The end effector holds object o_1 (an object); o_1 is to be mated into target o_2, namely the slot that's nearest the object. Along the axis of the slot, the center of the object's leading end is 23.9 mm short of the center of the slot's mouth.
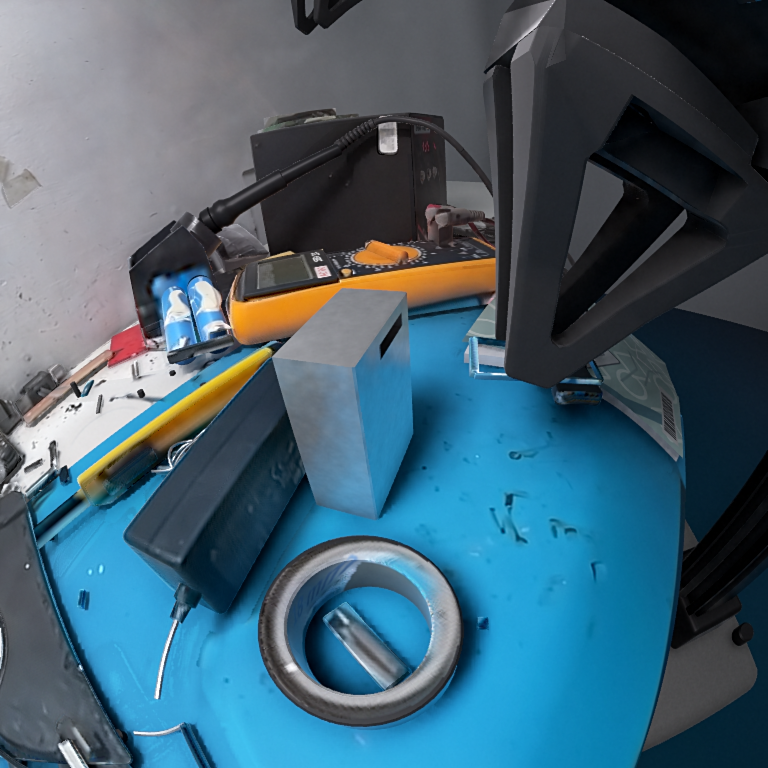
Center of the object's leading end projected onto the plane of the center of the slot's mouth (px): [388, 346]
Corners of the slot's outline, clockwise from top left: [401, 313], [401, 325], [381, 359], [379, 345]
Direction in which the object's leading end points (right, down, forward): [-0.99, -0.13, 0.08]
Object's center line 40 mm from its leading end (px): [598, 375]
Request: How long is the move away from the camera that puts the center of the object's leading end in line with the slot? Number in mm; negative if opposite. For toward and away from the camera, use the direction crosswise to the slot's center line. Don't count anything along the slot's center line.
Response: 2.4
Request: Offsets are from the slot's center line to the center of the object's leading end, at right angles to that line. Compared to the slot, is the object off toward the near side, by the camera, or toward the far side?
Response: Toward the near side, 2.4 mm.
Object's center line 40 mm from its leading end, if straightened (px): [609, 375]
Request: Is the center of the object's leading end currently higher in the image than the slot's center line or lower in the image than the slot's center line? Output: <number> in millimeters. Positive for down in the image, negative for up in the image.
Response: 3.5
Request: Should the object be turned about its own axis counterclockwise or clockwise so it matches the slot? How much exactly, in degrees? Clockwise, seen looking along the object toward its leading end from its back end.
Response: Clockwise, 7°
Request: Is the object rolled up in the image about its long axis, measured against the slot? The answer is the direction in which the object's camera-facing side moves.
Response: No
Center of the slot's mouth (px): [391, 334]
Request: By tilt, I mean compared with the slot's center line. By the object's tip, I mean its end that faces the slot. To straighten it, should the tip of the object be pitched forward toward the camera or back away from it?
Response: The tip should be pitched back away from the camera.
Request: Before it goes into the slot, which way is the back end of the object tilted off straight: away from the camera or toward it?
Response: The back end is tilted 13° away from the camera.
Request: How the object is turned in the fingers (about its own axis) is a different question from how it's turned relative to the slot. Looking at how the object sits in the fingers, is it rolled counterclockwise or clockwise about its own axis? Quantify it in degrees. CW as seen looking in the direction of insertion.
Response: Counterclockwise, 8°
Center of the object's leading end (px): [469, 355]
